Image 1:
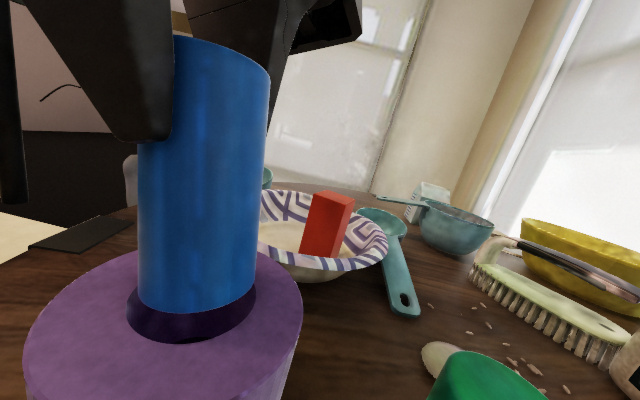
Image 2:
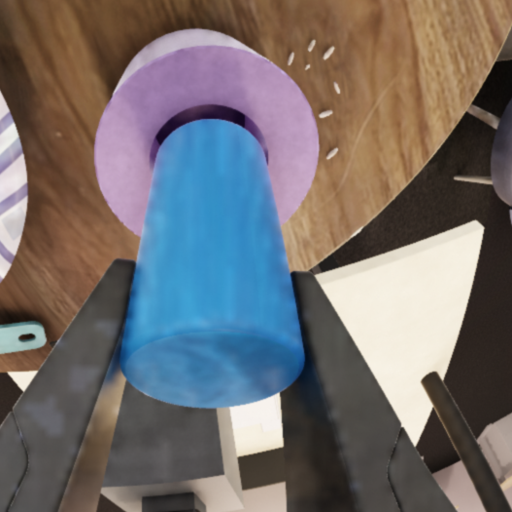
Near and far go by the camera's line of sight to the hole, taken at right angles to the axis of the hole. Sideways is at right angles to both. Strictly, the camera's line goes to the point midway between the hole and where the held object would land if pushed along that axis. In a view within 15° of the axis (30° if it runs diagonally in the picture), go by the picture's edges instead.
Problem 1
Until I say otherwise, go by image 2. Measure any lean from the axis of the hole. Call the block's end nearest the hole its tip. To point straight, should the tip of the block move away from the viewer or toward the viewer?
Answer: away
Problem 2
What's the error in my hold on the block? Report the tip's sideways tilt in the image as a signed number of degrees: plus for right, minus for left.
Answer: 7°
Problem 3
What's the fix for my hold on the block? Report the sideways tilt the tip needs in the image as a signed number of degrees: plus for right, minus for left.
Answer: -7°
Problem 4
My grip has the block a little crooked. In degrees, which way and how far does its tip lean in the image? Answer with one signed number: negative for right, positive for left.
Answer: -7°
